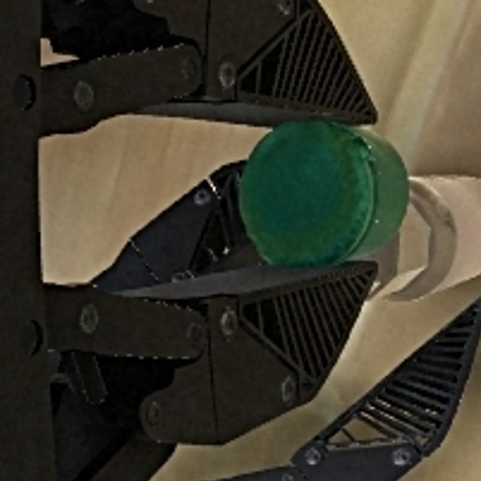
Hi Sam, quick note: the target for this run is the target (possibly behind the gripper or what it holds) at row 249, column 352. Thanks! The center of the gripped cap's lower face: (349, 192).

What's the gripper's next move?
Move the gripped cap 14 mm toward the bottom of the picture and 4 mm away from the viewer. Then push it straight on.

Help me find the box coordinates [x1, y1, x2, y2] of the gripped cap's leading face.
[293, 127, 410, 258]

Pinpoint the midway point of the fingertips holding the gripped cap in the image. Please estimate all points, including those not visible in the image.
(328, 193)

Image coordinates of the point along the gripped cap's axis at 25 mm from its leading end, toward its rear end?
(301, 194)

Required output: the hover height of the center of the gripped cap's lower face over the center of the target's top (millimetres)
5 mm

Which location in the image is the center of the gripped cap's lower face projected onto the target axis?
(343, 251)

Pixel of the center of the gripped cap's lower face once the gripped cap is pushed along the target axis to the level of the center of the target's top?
(358, 192)
